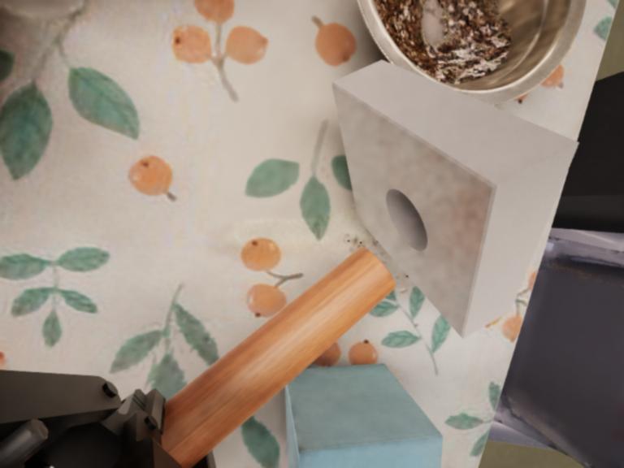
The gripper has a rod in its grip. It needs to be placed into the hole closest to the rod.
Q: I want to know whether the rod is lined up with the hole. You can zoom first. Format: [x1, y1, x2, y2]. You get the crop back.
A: [130, 50, 480, 400]
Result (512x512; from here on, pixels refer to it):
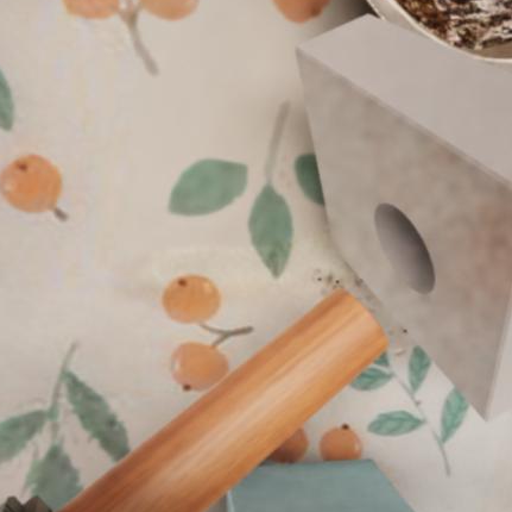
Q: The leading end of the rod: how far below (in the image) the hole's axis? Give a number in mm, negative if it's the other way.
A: +12.9
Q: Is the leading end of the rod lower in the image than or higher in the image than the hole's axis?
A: Lower
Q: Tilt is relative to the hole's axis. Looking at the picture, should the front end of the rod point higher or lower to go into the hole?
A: lower
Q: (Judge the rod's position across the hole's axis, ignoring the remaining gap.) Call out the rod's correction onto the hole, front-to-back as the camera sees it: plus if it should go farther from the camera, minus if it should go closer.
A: -16.6 mm
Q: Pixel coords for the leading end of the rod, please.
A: (361, 317)
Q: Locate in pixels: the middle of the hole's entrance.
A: (402, 249)
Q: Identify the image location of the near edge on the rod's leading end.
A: (372, 314)
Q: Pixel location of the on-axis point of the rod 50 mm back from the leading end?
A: (241, 418)
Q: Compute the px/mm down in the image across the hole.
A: 3.3
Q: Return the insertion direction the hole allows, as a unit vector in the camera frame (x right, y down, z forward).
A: [0.89, -0.45, 0.12]
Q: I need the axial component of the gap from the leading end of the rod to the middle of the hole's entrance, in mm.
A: 17.0 mm
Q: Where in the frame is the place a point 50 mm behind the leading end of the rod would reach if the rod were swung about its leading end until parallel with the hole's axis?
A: (224, 391)
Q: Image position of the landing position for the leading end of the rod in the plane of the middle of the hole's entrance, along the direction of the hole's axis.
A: (406, 294)
